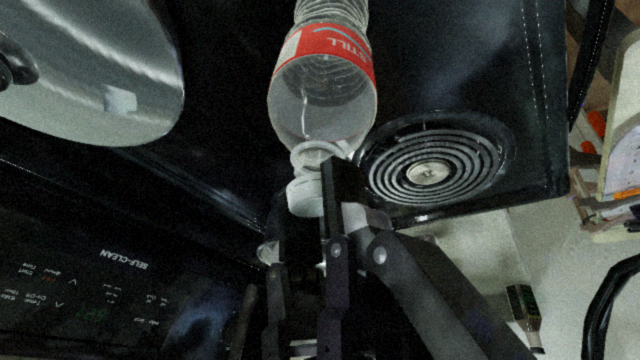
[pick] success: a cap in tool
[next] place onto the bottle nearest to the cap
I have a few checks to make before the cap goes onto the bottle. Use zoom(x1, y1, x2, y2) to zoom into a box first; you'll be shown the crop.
zoom(250, 150, 350, 250)
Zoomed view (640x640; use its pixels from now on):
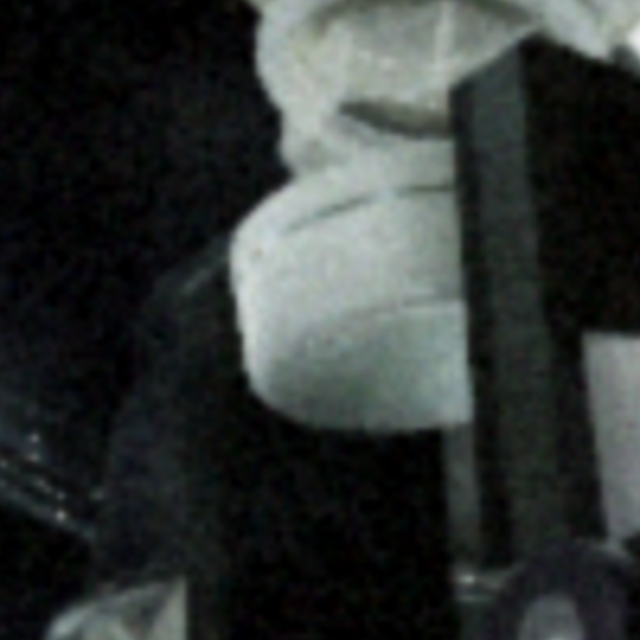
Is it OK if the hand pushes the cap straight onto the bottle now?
Not yet. Tilt the cap's tail end 13° left and 7° toward the camera, pivoting on its leading end. Then push it straight on.
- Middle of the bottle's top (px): x=427, y=171
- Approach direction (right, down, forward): [0.08, -0.82, 0.57]
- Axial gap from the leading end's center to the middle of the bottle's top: 5 mm
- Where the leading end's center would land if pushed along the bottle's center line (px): x=417, y=176
